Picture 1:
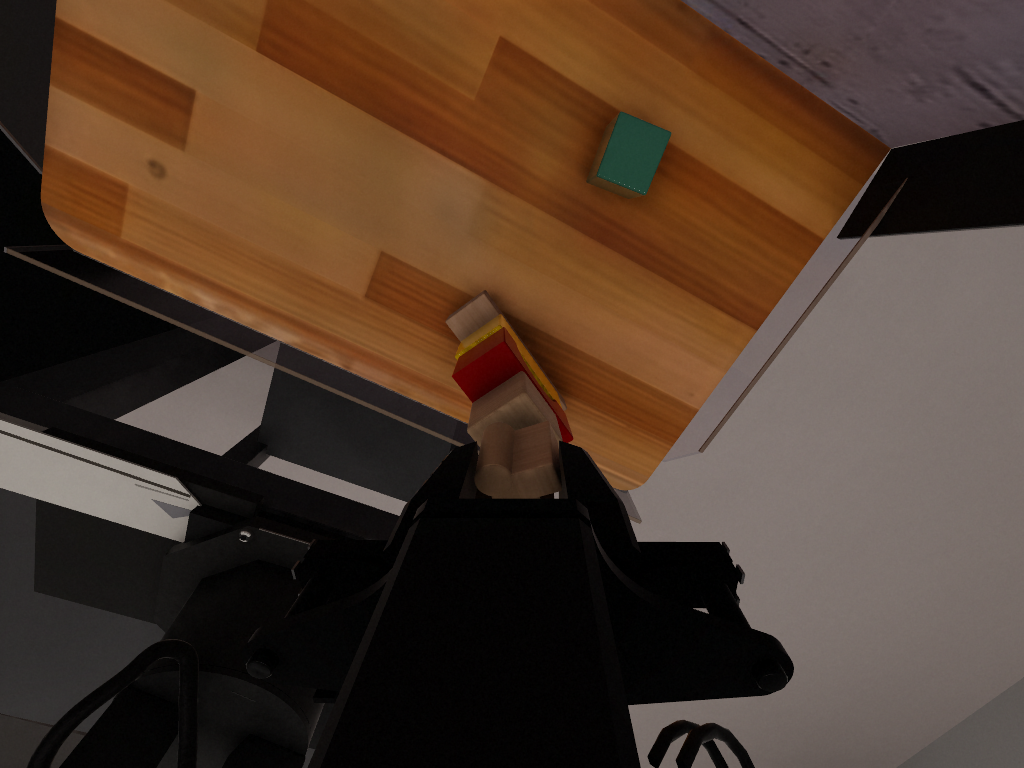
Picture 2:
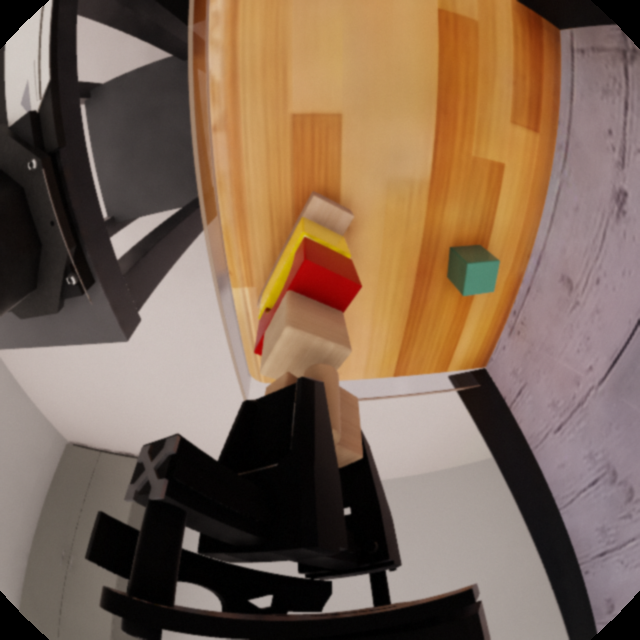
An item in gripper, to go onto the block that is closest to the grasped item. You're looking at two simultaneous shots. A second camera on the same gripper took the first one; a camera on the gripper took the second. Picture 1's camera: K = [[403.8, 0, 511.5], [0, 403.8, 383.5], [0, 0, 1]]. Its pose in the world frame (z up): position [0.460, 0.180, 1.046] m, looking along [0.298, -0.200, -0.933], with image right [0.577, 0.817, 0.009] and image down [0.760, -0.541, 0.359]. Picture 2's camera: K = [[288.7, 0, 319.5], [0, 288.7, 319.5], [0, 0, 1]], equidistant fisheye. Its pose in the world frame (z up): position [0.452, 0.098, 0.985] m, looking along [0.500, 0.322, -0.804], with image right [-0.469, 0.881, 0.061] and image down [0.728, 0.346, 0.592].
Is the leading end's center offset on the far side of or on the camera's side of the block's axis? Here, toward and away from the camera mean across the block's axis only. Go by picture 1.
camera's side

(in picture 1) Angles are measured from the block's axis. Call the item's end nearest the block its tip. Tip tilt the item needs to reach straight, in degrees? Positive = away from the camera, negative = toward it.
+4°

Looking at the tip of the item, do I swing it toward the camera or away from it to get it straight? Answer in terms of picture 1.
Away
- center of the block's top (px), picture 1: (515, 438)
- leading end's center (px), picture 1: (519, 452)
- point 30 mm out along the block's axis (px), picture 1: (517, 482)
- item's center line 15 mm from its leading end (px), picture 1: (518, 478)
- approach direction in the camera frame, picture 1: [-0.01, -0.36, 0.93]
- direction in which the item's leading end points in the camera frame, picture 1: [0.04, -0.42, 0.91]
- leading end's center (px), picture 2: (312, 392)
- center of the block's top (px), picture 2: (304, 364)
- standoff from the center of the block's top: 15 mm
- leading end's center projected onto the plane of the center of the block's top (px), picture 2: (311, 364)
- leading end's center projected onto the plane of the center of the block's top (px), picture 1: (518, 433)

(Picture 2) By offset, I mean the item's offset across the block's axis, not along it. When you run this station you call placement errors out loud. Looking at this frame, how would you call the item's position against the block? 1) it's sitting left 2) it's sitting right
2

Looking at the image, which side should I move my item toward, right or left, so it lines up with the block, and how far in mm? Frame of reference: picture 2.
Left, 3 mm
